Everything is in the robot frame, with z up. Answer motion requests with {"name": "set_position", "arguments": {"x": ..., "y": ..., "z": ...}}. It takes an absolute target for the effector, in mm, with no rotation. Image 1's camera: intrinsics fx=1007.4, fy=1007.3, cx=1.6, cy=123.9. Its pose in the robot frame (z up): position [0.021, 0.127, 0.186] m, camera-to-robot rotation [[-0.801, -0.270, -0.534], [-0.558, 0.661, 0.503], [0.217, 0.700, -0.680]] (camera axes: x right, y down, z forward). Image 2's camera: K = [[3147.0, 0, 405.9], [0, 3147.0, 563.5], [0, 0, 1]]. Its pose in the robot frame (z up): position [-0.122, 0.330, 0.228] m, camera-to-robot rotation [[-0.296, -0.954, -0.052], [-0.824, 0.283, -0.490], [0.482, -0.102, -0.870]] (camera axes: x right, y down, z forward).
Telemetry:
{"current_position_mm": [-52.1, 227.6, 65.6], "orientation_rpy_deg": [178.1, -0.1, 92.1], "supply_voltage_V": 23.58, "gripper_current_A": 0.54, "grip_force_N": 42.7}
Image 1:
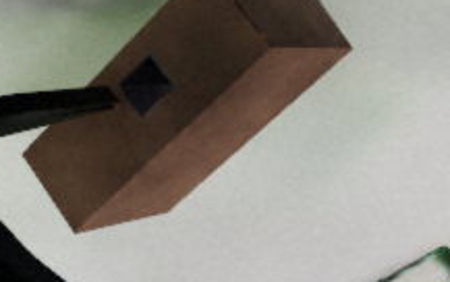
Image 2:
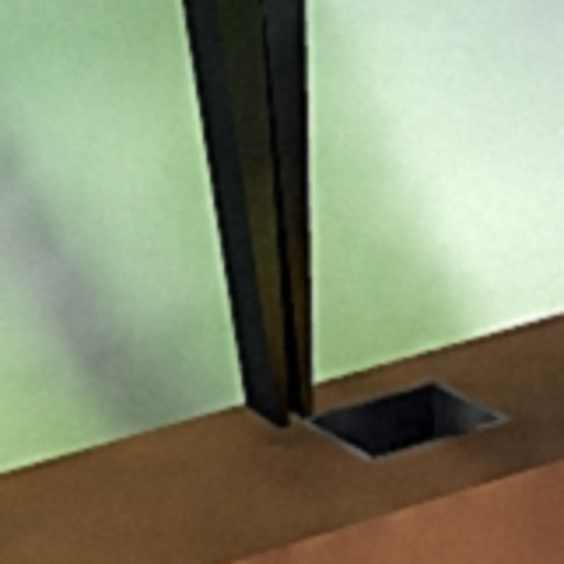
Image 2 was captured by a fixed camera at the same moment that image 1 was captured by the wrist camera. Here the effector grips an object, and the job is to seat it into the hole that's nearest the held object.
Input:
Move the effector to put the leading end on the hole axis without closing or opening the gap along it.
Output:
{"name": "set_position", "arguments": {"x": -53.7, "y": 219.7, "z": 69.1}}
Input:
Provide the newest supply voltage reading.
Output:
23.58 V
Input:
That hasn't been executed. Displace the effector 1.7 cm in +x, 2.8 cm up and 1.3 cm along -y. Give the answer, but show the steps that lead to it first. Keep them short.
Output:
Now at [-52.1, 227.6, 65.6]
Move by [17.0, -13.0, 28.0]
x: -52.1 + 17.0 = -35.1
y: 227.6 - 13.0 = 214.6
z: 65.6 + 28.0 = 93.6
Answer: {"name": "set_position", "arguments": {"x": -35.1, "y": 214.6, "z": 93.6}}
